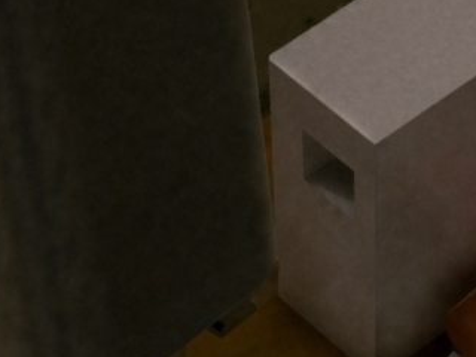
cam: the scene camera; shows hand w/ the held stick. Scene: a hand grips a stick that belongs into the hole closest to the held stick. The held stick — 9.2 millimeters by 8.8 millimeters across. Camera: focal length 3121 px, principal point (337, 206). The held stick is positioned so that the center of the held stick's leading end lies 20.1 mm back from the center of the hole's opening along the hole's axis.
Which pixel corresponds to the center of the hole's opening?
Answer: (328, 175)

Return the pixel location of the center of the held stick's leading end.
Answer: (259, 264)

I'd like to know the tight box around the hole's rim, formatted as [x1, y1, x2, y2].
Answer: [302, 129, 354, 220]

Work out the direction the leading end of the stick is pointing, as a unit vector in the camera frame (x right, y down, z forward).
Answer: [0.66, -0.46, 0.60]

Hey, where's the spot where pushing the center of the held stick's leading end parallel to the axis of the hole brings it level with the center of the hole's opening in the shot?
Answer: (342, 207)

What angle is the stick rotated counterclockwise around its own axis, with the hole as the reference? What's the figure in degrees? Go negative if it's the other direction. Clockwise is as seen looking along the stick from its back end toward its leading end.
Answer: 2

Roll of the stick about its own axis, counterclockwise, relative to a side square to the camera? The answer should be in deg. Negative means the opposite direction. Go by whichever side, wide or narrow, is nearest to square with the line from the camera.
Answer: 36

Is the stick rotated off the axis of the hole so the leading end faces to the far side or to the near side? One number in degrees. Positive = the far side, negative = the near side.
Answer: 11

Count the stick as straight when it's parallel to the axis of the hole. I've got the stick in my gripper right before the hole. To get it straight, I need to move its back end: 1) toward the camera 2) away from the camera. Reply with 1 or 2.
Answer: 2

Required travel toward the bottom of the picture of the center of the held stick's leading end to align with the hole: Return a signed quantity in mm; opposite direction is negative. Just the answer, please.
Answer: -6.2

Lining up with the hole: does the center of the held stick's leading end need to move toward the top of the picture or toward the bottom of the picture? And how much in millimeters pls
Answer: up, 6.2 mm

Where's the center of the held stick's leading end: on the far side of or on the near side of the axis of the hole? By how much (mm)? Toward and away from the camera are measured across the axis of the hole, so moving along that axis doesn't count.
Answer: far side, 2.7 mm

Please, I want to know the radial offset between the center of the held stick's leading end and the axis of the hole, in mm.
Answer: 6.8 mm
